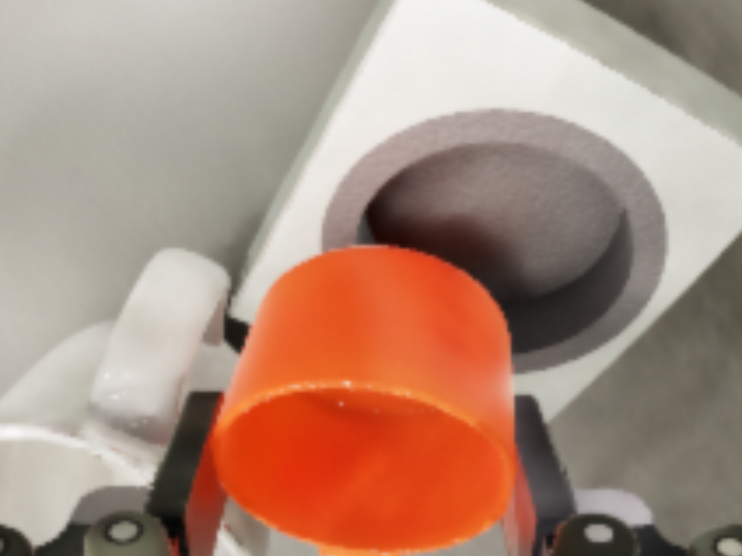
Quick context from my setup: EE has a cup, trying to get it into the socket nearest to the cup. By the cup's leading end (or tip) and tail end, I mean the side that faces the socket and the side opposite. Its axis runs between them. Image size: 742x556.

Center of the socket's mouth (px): (494, 260)
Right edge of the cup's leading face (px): (505, 344)
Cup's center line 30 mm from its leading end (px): (364, 457)
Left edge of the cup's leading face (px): (261, 326)
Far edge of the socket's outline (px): (482, 355)
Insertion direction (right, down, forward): [0.15, -0.63, 0.76]
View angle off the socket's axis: 41°
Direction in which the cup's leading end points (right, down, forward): [0.15, -0.63, 0.76]
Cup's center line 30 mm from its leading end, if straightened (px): (365, 458)
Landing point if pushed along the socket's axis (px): (387, 298)

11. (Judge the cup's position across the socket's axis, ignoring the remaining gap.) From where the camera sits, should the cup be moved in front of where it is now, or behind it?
in front

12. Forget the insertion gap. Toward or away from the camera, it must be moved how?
Toward the camera

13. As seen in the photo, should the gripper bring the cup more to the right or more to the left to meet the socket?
It should bring it more to the right.

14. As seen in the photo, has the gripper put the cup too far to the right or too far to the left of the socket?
It has put it too far to the left.
